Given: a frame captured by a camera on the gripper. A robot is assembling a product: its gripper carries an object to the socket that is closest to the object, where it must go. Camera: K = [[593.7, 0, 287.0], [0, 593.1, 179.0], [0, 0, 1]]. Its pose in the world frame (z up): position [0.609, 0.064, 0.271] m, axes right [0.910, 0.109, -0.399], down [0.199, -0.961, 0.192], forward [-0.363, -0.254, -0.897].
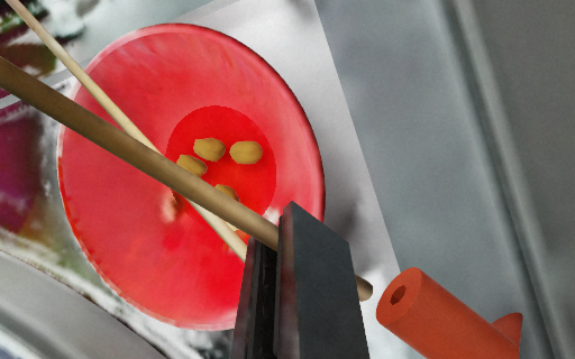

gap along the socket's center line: 10.2 mm
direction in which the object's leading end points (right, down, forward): [0.74, 0.50, 0.46]
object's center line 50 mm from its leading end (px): (245, 219)
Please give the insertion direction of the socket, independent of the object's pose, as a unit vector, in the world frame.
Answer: [0.77, -0.54, -0.35]
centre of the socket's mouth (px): (398, 294)
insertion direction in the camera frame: [0.78, 0.60, 0.17]
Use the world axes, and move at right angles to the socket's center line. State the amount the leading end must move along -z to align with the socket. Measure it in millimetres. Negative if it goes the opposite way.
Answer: 5.6
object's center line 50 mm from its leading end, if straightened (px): (242, 198)
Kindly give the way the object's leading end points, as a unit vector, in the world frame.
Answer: [0.60, -0.51, -0.61]
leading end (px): (367, 293)
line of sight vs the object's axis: 50°
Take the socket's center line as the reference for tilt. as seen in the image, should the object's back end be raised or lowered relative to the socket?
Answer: it should be raised.
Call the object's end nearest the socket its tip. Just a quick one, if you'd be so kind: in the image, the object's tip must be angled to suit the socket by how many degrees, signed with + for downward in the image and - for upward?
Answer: +4°
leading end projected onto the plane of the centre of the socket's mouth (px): (392, 311)
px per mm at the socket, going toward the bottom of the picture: 3.1
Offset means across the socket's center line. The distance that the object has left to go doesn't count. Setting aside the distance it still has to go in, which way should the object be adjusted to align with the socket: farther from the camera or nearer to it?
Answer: Farther
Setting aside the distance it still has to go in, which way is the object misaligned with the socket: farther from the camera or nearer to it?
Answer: Nearer
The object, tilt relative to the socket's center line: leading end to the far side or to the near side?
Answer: far side
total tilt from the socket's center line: 18°
